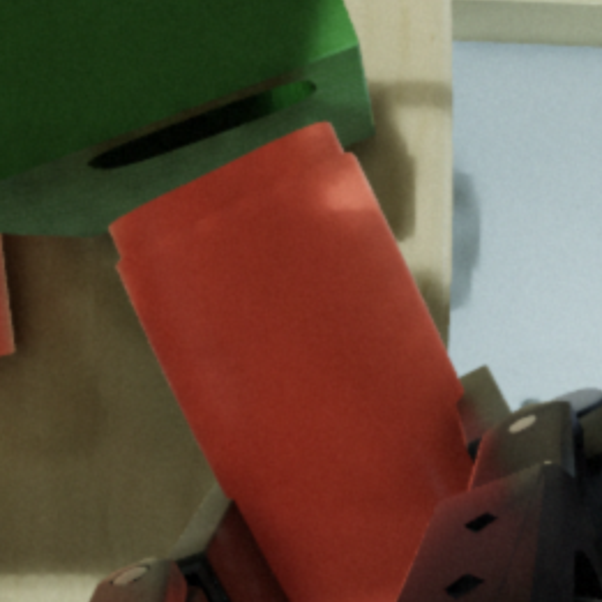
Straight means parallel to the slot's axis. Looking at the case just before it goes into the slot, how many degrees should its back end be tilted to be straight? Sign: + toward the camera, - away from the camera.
-2°

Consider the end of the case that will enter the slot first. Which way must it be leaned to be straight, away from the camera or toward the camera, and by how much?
Toward the camera, 2°

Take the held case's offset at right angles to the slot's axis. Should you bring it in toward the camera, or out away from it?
Out away from it

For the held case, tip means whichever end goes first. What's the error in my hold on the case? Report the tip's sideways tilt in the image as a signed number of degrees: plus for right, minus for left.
-6°
